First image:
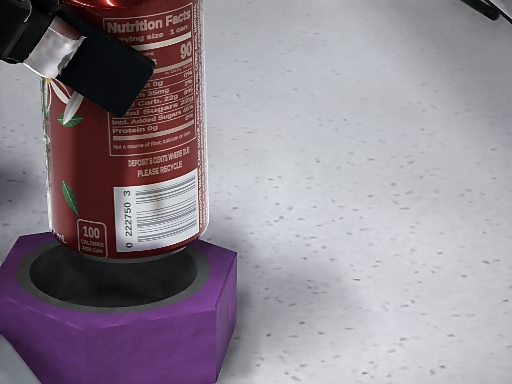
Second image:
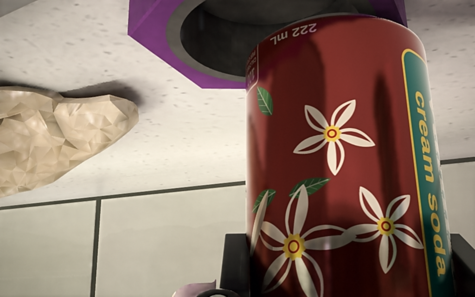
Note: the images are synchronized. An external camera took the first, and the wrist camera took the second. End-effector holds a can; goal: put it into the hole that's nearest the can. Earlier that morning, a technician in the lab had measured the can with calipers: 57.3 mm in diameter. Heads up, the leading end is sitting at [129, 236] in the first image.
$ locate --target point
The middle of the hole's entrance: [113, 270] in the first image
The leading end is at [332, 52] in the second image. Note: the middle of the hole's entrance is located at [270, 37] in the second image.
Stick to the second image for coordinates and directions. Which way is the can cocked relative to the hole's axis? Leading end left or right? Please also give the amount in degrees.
Right, 1 degree

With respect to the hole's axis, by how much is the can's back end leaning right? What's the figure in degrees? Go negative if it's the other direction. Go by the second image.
-1
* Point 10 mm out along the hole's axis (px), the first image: [113, 244]
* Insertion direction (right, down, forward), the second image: [-0.02, -0.95, 0.32]
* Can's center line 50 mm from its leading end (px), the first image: [123, 106]

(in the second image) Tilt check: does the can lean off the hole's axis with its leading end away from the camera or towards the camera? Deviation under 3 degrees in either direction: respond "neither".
neither

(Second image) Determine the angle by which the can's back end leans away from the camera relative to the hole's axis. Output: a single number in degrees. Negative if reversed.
-2
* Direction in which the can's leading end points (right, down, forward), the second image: [0.00, -0.94, 0.35]

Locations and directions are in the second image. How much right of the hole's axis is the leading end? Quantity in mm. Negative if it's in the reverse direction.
+20

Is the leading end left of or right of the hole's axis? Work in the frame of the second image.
Right
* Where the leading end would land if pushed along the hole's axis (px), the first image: [130, 246]
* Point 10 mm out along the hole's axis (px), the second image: [271, 65]
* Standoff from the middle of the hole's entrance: 4 mm
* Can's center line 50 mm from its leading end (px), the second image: [341, 199]

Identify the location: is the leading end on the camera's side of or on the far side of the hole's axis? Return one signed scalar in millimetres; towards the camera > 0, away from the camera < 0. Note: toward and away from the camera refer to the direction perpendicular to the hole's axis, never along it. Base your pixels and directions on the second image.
-6

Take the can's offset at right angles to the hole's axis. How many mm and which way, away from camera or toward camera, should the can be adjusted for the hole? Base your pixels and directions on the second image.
6 mm toward the camera.
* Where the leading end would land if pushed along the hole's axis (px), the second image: [331, 41]

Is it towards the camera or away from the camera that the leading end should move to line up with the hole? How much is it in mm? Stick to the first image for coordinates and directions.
Towards, 20 mm

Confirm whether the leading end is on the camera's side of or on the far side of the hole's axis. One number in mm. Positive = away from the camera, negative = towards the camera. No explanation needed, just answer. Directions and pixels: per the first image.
+20
